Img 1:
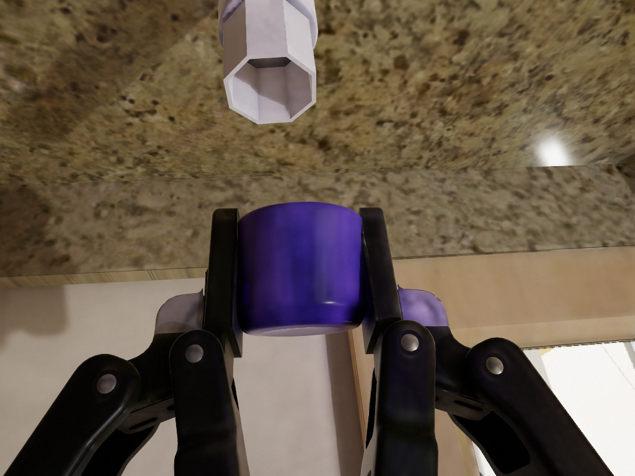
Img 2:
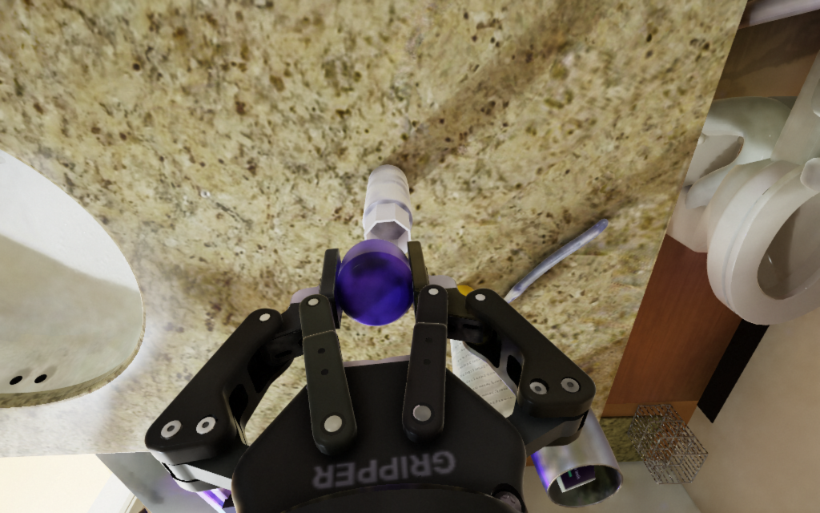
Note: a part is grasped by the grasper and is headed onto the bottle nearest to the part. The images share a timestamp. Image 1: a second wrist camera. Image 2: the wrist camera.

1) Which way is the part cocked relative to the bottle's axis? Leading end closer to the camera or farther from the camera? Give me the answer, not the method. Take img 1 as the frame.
Closer
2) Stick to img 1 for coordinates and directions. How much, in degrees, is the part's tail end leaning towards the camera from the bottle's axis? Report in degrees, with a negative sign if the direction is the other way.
-13
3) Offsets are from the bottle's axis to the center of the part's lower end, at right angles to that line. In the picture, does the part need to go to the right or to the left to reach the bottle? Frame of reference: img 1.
It needs to go to the left.
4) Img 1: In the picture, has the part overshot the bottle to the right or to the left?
It has overshot to the right.
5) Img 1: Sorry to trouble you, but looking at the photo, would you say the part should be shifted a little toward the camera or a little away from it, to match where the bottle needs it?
toward
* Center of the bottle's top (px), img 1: x=271, y=91
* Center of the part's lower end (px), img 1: x=299, y=221
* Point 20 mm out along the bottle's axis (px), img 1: x=274, y=138
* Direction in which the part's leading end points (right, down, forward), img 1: [-0.05, -0.96, 0.28]
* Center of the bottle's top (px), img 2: x=387, y=240
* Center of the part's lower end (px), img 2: x=375, y=271
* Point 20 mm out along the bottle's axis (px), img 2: x=387, y=256
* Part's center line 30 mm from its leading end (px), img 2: x=374, y=292
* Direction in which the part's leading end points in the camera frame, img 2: [-0.06, -0.28, 0.96]
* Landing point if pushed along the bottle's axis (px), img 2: x=378, y=232
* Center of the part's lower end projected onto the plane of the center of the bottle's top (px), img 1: x=289, y=104
